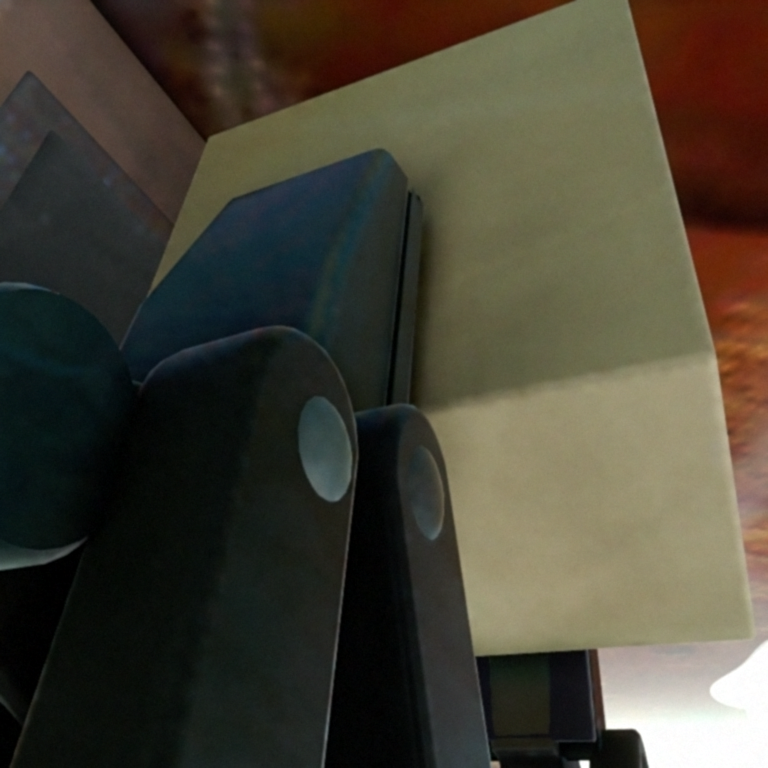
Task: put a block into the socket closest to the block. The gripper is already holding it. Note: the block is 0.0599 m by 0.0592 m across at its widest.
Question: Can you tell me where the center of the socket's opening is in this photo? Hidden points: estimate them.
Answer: (156, 407)

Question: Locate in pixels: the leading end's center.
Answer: (274, 407)

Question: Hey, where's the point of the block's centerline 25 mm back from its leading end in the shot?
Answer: (426, 375)

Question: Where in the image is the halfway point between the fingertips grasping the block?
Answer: (446, 362)

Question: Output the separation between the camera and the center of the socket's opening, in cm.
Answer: 11.0 cm

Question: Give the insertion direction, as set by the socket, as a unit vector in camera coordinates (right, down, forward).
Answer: [-0.87, 0.35, 0.36]

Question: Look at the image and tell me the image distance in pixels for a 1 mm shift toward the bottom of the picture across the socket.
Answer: 7.1

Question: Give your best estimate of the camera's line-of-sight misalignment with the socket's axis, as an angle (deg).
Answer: 53

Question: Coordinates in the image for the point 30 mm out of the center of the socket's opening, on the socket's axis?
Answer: (336, 326)

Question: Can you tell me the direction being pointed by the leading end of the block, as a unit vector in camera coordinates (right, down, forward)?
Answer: [-0.91, 0.19, 0.37]

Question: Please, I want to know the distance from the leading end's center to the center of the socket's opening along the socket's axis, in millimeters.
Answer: 9.7

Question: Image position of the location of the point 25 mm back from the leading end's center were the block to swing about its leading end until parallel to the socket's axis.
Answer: (418, 347)

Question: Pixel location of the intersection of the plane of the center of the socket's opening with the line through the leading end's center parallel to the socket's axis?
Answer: (224, 427)

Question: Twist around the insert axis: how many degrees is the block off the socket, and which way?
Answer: 3°, counterclockwise

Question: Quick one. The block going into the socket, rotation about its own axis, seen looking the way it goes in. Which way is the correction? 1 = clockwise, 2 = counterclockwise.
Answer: 1

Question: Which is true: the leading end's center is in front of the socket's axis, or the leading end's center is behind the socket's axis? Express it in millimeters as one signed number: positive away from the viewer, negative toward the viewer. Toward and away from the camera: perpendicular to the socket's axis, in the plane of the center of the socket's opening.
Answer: +13.5

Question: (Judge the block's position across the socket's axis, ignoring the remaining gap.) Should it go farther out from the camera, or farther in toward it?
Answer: Farther in toward the camera, 13.5 mm.

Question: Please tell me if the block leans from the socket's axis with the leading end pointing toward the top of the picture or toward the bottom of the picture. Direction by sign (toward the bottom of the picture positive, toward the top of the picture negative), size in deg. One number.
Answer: -10

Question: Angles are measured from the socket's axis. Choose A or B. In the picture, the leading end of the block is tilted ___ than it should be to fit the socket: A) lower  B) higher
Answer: B
